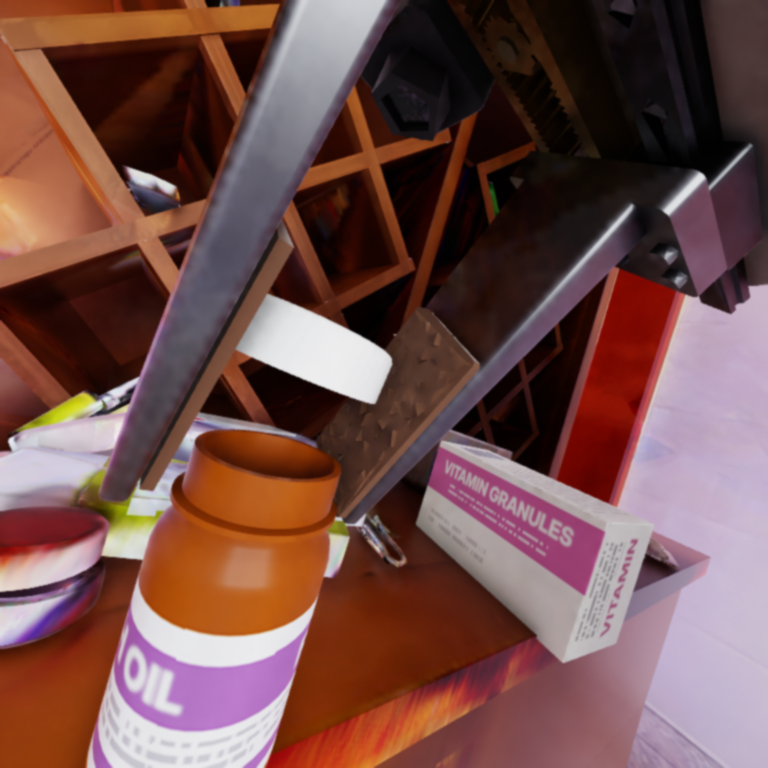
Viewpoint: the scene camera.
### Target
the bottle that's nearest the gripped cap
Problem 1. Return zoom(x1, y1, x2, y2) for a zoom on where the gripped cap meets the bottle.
zoom(60, 230, 410, 580)
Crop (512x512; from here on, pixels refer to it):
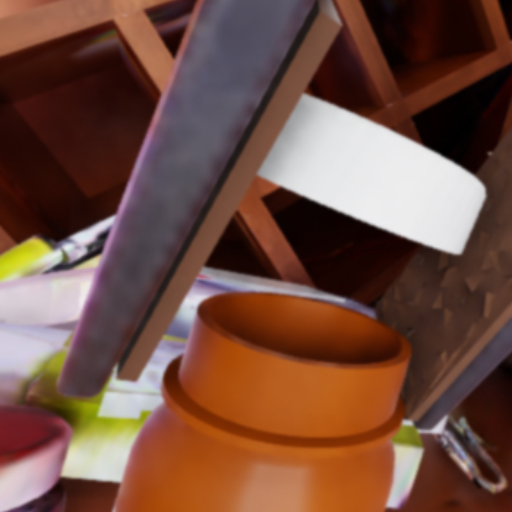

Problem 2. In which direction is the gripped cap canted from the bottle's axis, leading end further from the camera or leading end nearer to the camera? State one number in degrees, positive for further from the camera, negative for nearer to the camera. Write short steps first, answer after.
If it were straight, the gripped cap would be seen about 87° from end-on
It's seen about 87° from end-on
Its top leans 87 - 87 = 0°
Final answer: 0

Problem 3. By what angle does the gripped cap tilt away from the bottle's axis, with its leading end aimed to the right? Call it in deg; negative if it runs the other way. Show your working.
Leading end at (348, 205)
10 mm back along its center line: (374, 144)
If it were straight, that would be at (367, 141)
The difference has a component of 8.2 px to the right
At about 6.88 px/mm, that's 8.2 / 6.88 = 1.2 mm
Its top leans asin(1.2 / 10) = 7° that way, so its leading end points to the left
Final answer: -7
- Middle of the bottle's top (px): (312, 325)
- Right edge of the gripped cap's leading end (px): (458, 251)
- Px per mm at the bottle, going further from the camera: 2.0
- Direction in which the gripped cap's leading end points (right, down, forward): [-0.40, 0.92, -0.01]
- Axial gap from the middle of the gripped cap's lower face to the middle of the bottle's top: 18.7 mm
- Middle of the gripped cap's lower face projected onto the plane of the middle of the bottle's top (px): (313, 324)
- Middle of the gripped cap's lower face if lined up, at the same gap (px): (347, 205)
